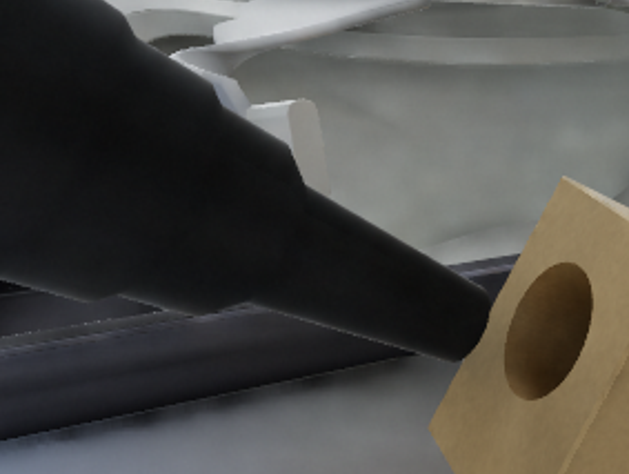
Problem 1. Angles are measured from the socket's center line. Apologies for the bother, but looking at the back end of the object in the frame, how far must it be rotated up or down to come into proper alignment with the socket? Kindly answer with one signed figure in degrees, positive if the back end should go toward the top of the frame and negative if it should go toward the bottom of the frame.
-3°
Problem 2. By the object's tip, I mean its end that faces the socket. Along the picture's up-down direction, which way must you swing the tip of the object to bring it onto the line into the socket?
Upward
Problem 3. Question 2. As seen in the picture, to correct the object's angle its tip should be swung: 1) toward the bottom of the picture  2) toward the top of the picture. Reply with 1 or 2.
2
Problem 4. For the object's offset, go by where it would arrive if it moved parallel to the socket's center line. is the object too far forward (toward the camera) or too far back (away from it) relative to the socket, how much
too far back, 4.1 mm
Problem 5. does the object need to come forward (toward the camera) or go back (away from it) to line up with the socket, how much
forward, 4.1 mm
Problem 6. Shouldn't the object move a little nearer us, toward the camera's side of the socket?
Yes
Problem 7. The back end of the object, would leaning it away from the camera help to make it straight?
Yes
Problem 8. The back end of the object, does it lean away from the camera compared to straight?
No
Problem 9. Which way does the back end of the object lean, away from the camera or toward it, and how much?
Toward the camera, 4 degrees.
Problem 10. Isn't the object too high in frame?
No
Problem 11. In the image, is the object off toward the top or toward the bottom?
Bottom
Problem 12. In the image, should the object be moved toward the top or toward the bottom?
Top
